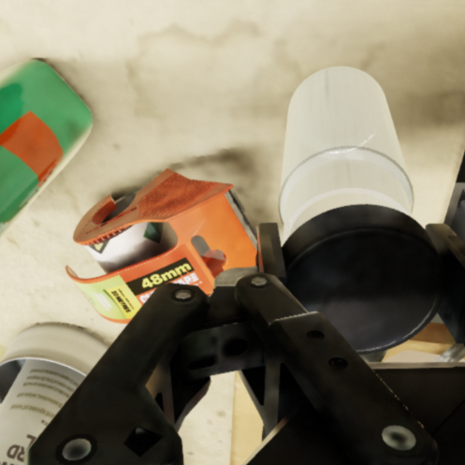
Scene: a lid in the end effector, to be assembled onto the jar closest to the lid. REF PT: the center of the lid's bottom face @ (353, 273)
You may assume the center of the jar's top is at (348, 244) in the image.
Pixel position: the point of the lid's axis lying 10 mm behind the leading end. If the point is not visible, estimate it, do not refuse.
(359, 293)
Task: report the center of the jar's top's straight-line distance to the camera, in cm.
16.3 cm
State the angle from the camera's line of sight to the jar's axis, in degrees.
37 deg
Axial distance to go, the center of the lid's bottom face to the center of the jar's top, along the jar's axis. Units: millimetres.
3.2 mm
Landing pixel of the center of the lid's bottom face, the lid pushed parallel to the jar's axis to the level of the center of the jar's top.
(353, 266)
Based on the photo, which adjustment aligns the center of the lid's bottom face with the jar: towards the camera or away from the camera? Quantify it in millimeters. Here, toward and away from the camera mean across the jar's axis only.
Towards, 9.3 mm
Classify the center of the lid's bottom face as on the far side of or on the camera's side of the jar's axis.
Far side
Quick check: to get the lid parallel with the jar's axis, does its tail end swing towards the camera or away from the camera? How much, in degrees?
Away, 2 deg
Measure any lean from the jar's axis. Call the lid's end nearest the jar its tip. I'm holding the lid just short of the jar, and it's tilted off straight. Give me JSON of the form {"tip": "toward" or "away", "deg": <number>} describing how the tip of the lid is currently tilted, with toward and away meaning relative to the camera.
{"tip": "away", "deg": 2}
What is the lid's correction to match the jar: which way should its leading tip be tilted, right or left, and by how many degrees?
Right, 6 degrees
